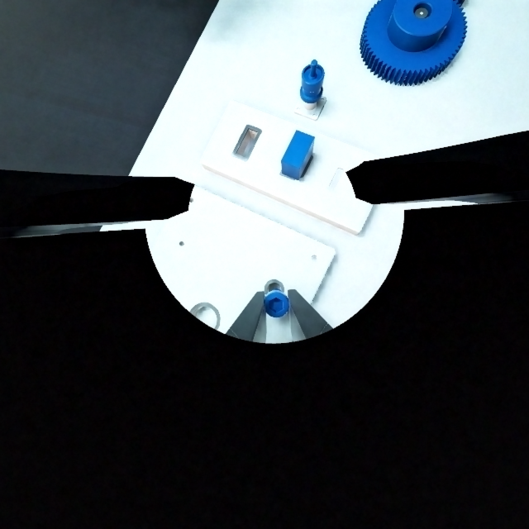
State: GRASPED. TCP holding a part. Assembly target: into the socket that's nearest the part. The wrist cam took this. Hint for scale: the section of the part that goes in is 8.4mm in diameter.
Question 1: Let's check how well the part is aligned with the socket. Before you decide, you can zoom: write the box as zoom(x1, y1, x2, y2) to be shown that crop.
zoom(240, 240, 340, 340)
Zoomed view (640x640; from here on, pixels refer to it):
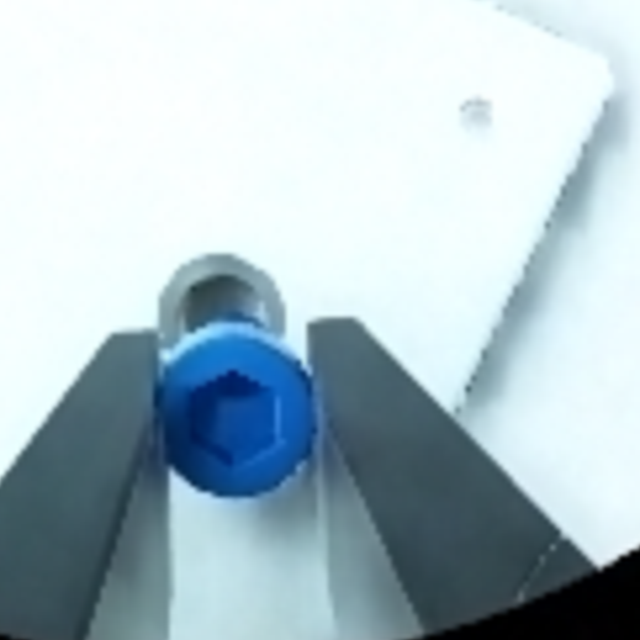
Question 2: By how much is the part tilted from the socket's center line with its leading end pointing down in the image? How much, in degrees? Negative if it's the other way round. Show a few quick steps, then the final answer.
Leading end at (235, 356)
20 mm back along its center line: (234, 392)
If it were straight, that would be at (219, 365)
The difference has a component of 27.6 px down in the image
At about 12.16 px/mm, that's 27.6 / 12.16 = 2.3 mm
Its tail end leans asin(2.3 / 20) = 7° that way, so its leading end points up in the image
=> -7
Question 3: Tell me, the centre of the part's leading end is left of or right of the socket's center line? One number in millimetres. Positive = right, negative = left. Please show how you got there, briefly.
Leading end at (235, 356), socket at (220, 318)
Gap along the axis ≈ 2.4 mm
Pushed straight in, it lands at (237, 355)
Its miss has a component of 15.9 px right
Scale that way ≈ 10.23 px/mm
Offset = 15.9 / 10.23 = 1.6 mm
=> 1.6
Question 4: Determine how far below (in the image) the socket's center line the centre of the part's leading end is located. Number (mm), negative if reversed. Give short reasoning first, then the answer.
Leading end at (235, 356), socket at (220, 318)
Gap along the axis ≈ 2.4 mm
Pushed straight in, it lands at (237, 355)
Its miss has a component of 36.1 px down in the image
Scale that way ≈ 10.31 px/mm
Offset = 36.1 / 10.31 = 3.5 mm
=> 3.5
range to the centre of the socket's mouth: 15.1 cm
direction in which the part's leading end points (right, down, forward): [0.05, -0.02, 1.00]
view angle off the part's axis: 9°
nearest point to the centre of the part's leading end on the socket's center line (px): (219, 319)
